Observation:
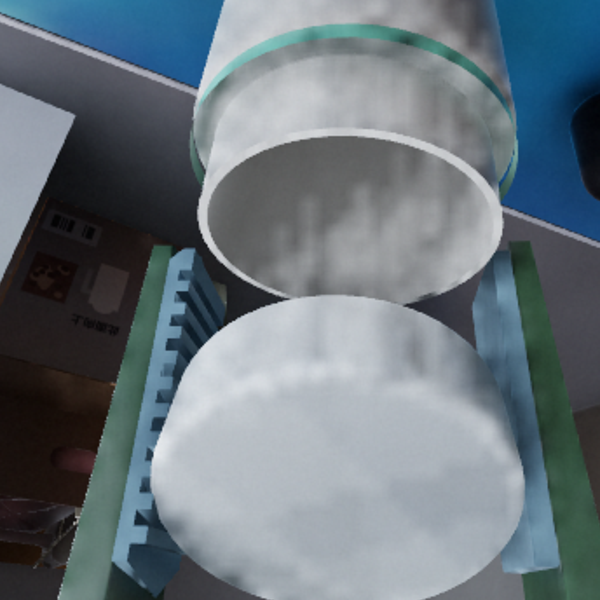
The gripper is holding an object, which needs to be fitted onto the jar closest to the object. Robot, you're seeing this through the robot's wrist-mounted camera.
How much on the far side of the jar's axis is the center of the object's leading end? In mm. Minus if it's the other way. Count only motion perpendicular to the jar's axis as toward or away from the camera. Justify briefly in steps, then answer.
Leading end at (339, 421), jar at (348, 236)
Gap along the axis ≈ 18.6 mm
Pushed straight on, it lands at (344, 315)
Its miss has a component of 77.7 px further from the camera
Scale that way ≈ 3.25 px/mm
Offset = 77.7 / 3.25 = 23.9 mm
Answer: +23.9
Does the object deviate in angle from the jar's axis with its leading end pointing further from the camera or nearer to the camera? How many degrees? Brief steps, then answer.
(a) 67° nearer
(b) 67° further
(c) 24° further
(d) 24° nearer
If it were straight, the object would be seen about 72° from end-on
It's seen about 48° from end-on
Its tail end leans 72 - 48 = 24° nearer to the camera, so its leading end points further from the camera
Answer: c
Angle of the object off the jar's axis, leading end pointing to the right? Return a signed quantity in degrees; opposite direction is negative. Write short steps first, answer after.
Leading end at (339, 421)
10 mm back along its center line: (337, 476)
If it were straight, that would be at (336, 489)
The difference has a component of 0.2 px to the right
At about 6.91 px/mm, that's 0.2 / 6.91 = 0.0 mm
Its tail end leans asin(0.0 / 10) = 0° that way
Answer: 0
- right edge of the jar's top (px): (500, 243)
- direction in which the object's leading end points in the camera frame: [0.04, -0.49, 0.87]
